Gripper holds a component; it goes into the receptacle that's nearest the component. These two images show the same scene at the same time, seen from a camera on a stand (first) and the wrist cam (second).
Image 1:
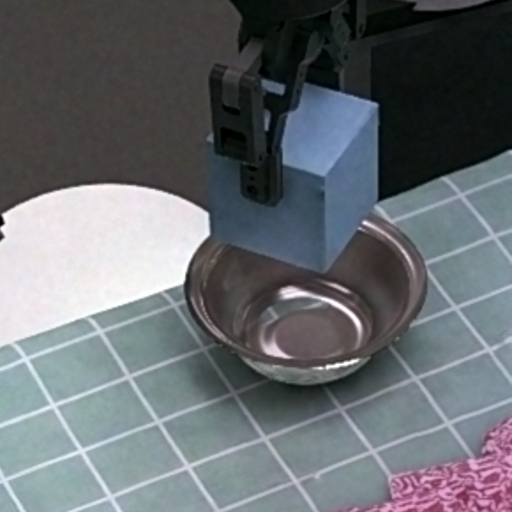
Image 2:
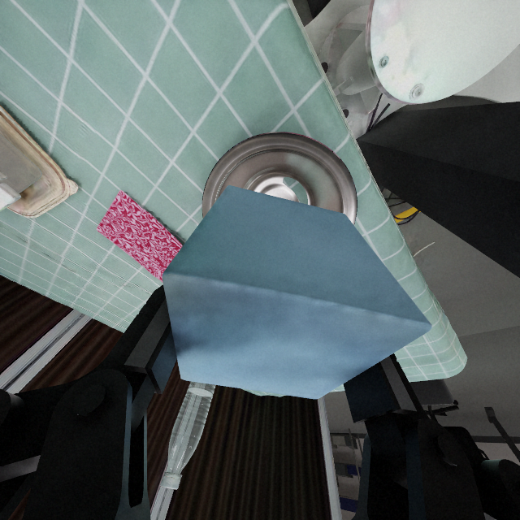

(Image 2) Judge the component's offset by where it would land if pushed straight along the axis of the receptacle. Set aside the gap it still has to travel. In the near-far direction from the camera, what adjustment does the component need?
Move it farther from the camera.
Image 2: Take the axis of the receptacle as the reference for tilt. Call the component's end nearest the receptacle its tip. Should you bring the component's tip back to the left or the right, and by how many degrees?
The right, 3°
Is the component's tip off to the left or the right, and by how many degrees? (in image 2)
The left, 3°
